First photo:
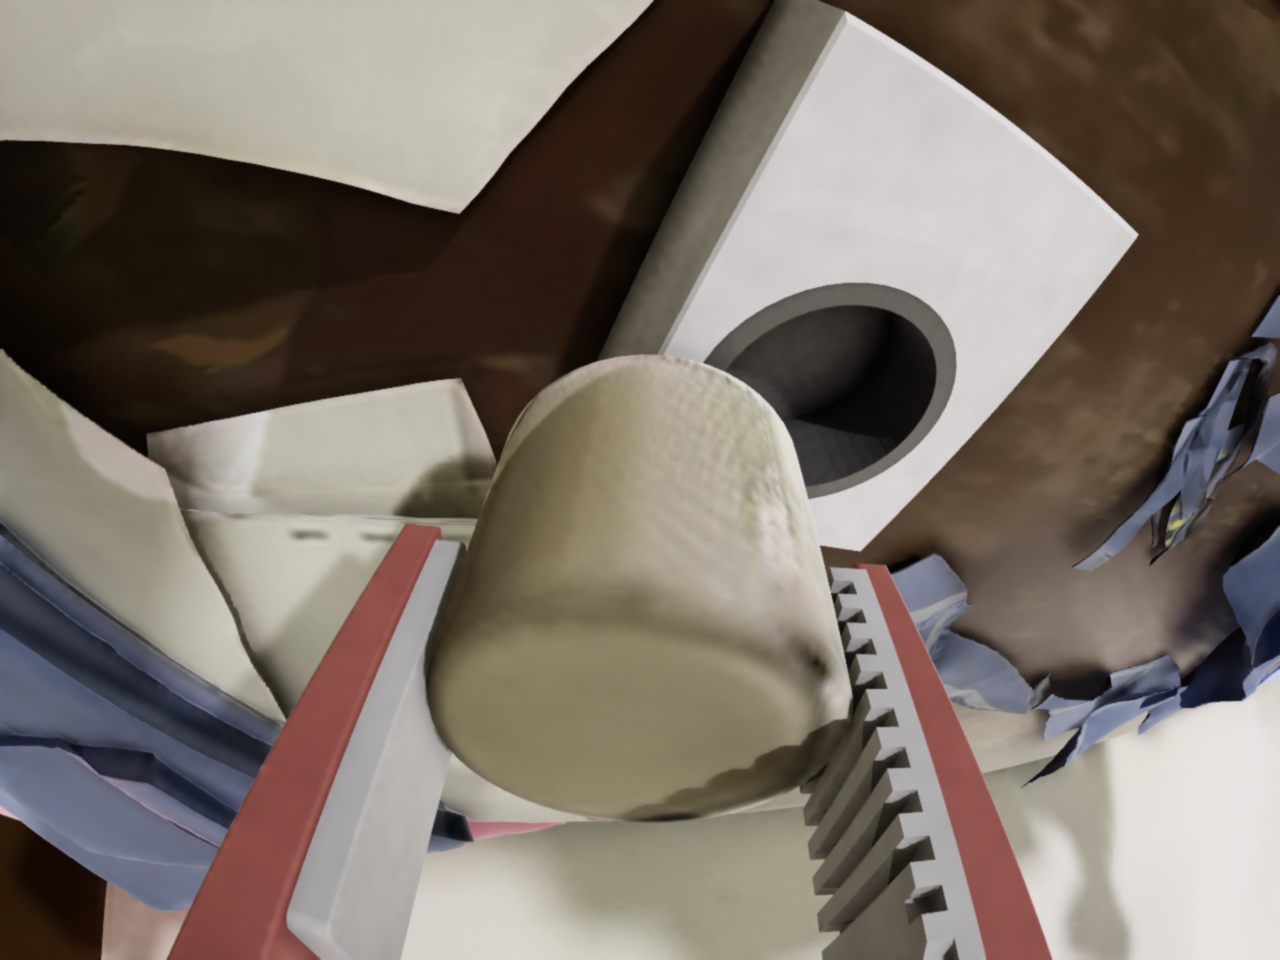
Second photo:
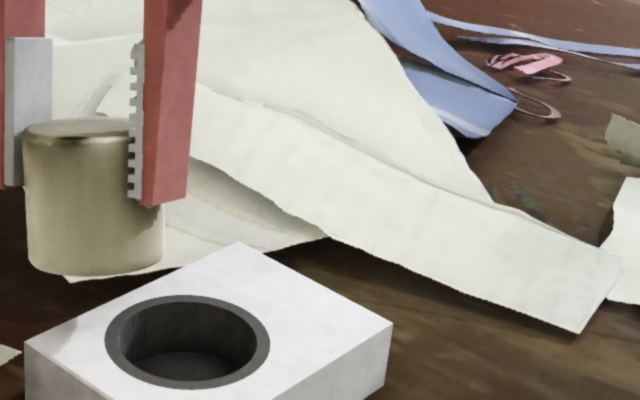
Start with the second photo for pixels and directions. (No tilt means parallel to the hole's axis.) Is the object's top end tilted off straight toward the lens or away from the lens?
Away from the lens, 14 degrees.
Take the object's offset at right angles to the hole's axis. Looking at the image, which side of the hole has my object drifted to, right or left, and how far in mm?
Left, 25.9 mm
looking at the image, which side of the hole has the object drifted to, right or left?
left
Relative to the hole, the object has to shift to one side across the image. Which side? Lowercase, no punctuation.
right
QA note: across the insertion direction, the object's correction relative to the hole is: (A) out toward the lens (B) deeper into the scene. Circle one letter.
A
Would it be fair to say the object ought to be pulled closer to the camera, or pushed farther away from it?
pulled
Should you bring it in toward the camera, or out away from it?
In toward the camera
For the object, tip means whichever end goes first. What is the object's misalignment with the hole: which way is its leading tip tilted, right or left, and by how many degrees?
Right, 4 degrees
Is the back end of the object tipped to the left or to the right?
left
